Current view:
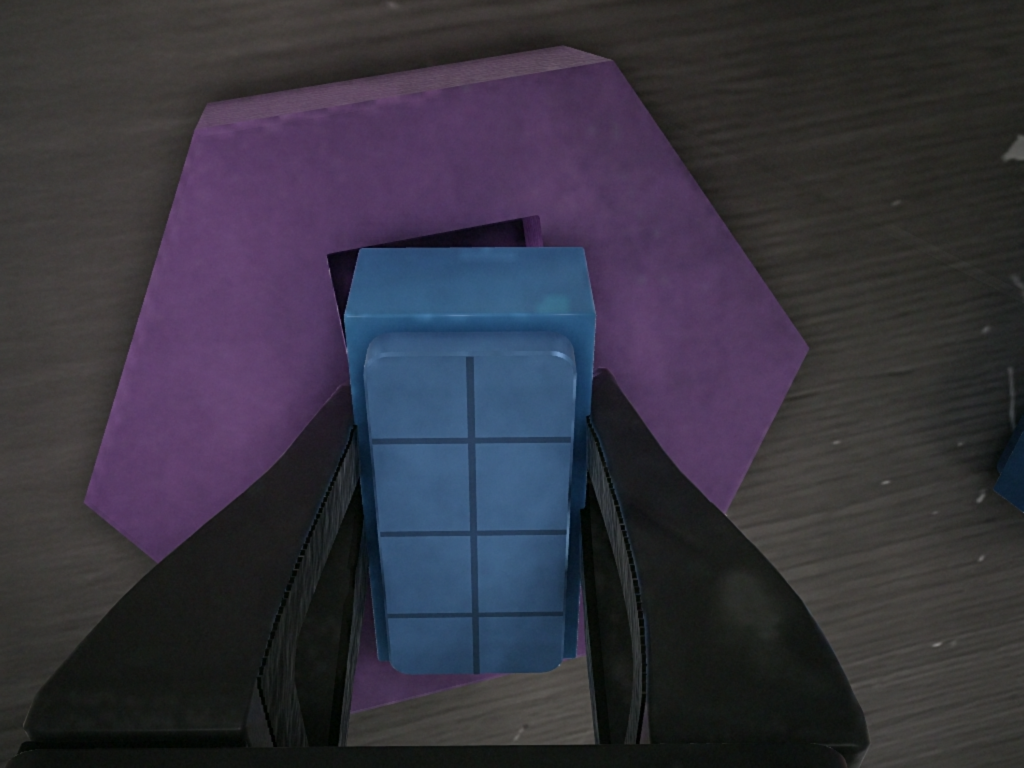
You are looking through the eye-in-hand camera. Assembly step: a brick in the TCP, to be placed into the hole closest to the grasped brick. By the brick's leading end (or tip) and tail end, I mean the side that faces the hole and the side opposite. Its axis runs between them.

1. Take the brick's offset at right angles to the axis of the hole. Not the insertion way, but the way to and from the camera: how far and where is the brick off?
3 mm too close to the camera
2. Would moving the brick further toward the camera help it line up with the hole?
No
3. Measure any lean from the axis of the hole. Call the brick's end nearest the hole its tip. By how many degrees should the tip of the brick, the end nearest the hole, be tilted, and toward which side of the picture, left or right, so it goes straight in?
14° to the left
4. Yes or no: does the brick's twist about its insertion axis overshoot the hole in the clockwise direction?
Yes
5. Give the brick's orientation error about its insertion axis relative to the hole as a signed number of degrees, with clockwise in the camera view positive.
7°
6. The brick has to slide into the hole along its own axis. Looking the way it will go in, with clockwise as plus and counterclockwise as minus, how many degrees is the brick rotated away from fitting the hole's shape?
+7°
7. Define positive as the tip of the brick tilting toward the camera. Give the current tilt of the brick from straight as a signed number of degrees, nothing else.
7
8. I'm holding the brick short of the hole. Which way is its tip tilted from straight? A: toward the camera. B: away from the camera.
A
